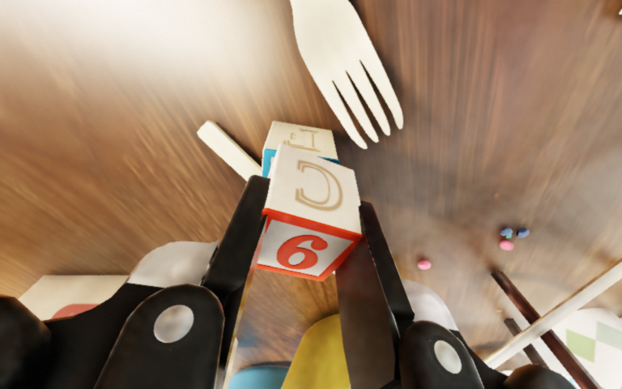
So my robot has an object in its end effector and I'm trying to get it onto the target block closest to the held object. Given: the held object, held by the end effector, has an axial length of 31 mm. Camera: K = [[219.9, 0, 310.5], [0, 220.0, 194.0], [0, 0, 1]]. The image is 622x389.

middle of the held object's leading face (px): (303, 185)
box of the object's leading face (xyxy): [259, 141, 354, 217]
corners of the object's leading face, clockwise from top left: (280, 141), (354, 169), (321, 217), (259, 198)
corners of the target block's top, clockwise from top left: (261, 148), (340, 160), (324, 215), (259, 207)
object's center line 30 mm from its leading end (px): (297, 251)
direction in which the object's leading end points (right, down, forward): [0.04, -0.69, 0.73]
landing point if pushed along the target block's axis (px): (303, 182)
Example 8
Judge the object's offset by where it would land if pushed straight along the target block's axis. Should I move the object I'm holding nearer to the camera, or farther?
I should move it farther.
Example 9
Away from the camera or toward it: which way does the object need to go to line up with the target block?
away
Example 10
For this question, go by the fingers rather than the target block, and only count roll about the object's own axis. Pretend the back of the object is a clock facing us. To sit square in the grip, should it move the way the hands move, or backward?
It should move backward, 6°.
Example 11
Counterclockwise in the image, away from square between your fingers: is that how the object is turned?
No
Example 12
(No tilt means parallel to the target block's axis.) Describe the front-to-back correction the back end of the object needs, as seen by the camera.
Leaning toward the camera
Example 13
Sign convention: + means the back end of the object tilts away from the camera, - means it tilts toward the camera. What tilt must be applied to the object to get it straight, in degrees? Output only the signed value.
-7
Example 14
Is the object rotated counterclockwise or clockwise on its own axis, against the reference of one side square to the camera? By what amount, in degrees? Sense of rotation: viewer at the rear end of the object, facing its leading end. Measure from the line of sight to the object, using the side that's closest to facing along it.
clockwise, 17 degrees
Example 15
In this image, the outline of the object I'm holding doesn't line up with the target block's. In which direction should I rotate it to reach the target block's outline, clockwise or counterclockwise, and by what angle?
Counterclockwise, 13°.
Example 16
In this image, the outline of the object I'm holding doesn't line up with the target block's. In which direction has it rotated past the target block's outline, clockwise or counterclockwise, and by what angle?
Clockwise, 13°.
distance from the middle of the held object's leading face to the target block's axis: 3.6 mm
